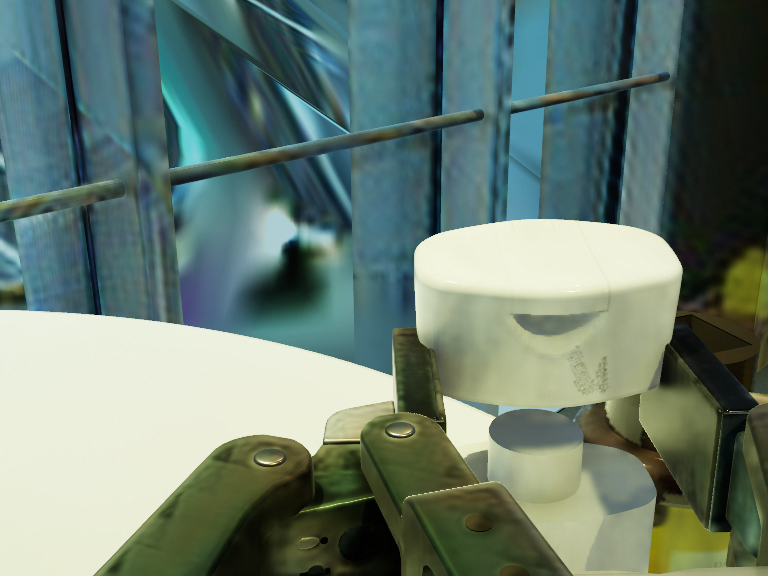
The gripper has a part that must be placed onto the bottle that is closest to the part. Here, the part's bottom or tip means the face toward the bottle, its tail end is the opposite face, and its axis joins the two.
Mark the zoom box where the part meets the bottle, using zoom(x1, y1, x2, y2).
zoom(340, 150, 680, 490)
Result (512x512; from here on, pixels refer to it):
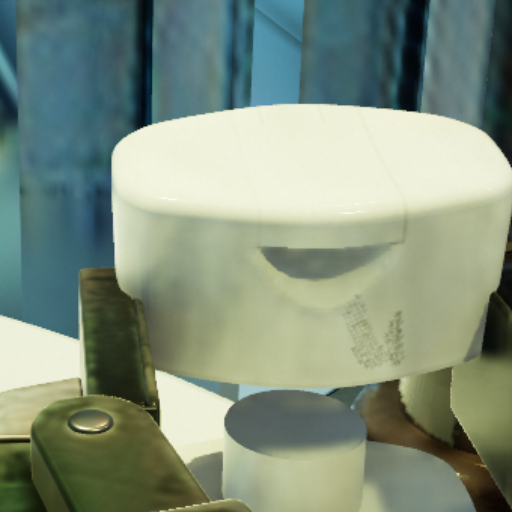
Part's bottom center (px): [298, 318]
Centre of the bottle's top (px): [294, 422]
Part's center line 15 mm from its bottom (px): [305, 214]
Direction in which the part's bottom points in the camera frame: [0.03, 0.88, 0.48]
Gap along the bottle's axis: 0.0133 m
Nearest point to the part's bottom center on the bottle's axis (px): [298, 327]
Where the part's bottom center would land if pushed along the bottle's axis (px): [295, 412]

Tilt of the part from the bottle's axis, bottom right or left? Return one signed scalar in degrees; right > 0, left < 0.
-1

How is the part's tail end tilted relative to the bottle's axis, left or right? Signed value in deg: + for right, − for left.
1

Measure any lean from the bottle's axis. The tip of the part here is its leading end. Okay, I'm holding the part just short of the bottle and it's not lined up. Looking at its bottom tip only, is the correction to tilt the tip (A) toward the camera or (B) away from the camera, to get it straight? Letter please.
A

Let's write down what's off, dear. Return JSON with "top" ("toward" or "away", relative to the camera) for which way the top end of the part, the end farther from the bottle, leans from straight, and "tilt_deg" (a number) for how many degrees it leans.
{"top": "toward", "tilt_deg": 8}

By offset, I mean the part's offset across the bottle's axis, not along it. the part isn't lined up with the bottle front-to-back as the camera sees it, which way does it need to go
forward, toward the camera
